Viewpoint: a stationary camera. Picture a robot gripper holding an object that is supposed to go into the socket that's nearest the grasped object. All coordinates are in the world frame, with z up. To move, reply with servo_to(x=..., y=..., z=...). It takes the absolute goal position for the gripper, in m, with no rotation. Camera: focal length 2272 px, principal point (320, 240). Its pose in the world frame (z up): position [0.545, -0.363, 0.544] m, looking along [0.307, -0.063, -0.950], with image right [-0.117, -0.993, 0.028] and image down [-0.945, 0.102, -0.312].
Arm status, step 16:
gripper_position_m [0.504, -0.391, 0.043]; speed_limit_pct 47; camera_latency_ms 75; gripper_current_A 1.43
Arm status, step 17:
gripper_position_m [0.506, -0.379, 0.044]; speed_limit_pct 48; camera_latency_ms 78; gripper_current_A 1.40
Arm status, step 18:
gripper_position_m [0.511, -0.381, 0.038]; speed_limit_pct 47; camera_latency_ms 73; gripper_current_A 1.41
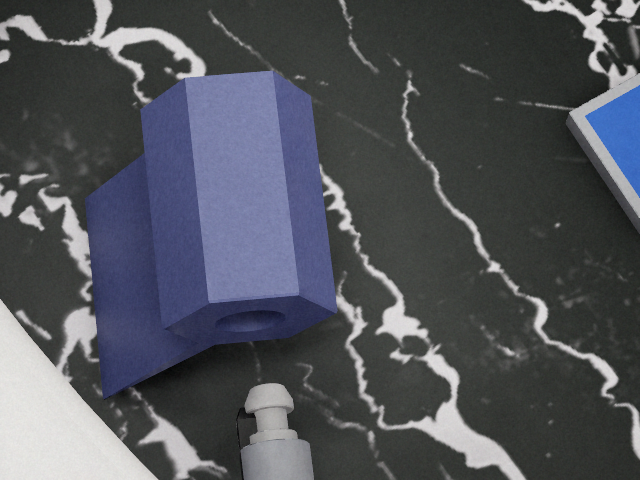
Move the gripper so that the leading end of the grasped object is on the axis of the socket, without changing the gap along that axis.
servo_to(x=0.511, y=-0.379, z=0.031)

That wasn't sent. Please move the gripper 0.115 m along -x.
servo_to(x=0.396, y=-0.381, z=0.038)

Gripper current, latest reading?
1.41 A
